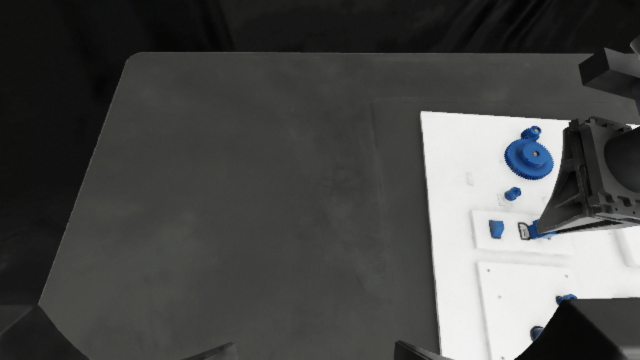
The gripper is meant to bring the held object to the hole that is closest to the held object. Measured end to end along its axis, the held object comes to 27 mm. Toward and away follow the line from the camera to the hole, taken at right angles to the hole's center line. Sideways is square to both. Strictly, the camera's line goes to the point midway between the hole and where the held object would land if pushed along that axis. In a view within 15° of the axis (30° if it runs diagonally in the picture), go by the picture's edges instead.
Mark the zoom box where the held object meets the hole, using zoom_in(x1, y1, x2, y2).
zoom_in(480, 200, 580, 300)
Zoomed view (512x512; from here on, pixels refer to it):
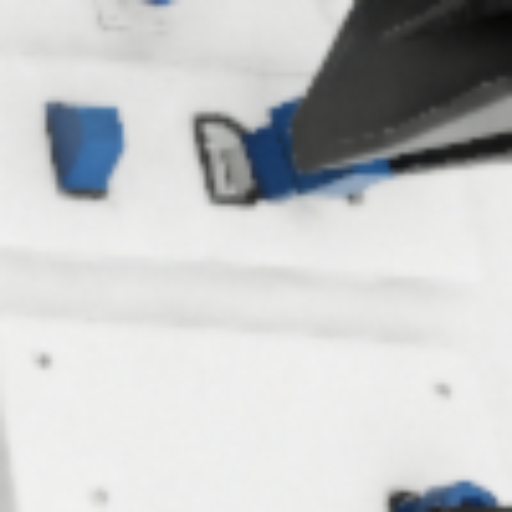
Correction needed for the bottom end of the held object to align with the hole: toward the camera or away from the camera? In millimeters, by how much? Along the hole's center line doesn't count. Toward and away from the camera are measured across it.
Toward, 5 mm
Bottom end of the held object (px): [264, 170]
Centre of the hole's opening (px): [229, 160]
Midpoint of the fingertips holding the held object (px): [318, 149]
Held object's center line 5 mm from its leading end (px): [281, 163]
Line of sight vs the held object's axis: 51 deg
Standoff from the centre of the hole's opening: 2 mm
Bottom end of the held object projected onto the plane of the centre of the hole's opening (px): [260, 172]
